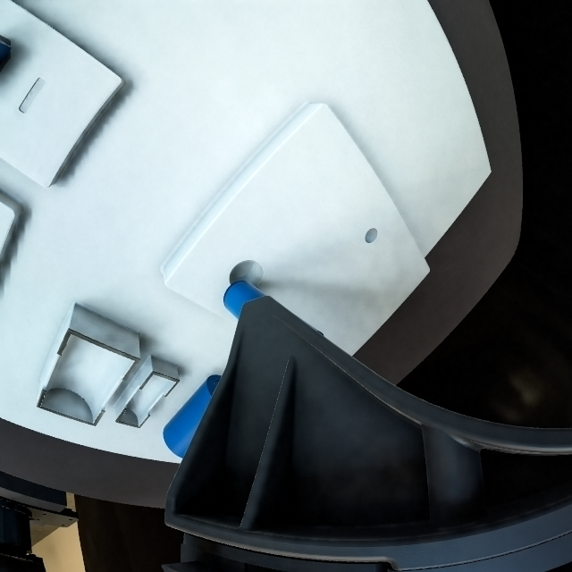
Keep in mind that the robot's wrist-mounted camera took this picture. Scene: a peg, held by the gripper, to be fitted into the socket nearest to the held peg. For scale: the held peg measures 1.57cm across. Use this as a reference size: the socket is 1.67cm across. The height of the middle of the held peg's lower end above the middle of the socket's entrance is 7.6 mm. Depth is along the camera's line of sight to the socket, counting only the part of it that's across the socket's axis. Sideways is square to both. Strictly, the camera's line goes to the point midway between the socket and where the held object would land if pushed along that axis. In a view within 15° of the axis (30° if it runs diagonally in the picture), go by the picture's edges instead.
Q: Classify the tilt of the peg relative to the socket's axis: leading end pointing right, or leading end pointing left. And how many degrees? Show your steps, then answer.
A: Leading end at (238,296)
10 mm back along its center line: (249,305)
If it were straight, that would be at (245,309)
The difference has a component of 5.5 px right
At about 2.34 px/mm, that's 5.5 / 2.34 = 2.4 mm
Its back end leans asin(2.4 / 10) = 14° that way, so its leading end points left
Final answer: left, 14 deg

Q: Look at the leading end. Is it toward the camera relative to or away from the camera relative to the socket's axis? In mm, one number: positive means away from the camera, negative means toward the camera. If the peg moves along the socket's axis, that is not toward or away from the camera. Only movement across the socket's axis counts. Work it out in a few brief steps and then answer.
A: Leading end at (238,296), socket at (246,276)
Gap along the axis ≈ 7.6 mm
Pushed straight in, it lands at (233,287)
Its miss has a component of 3.3 px away from the camera
Scale that way ≈ 1.72 px/mm
Offset = 3.3 / 1.72 = 1.9 mm
Final answer: 1.9

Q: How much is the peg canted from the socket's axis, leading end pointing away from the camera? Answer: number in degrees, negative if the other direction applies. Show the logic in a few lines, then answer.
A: Leading end at (238,296)
10 mm back along its center line: (249,305)
If it were straight, that would be at (245,309)
The difference has a component of 0.7 px toward the camera
At about 1.78 px/mm, that's 0.7 / 1.78 = 0.4 mm
Its back end leans asin(0.4 / 10) = 2° that way, so its leading end points away from the camera
Final answer: 2

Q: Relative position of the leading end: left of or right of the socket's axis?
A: left

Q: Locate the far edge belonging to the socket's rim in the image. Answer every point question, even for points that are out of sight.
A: (253,288)

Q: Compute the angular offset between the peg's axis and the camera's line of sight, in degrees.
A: 37 deg

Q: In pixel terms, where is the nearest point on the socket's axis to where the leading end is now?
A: (252,284)
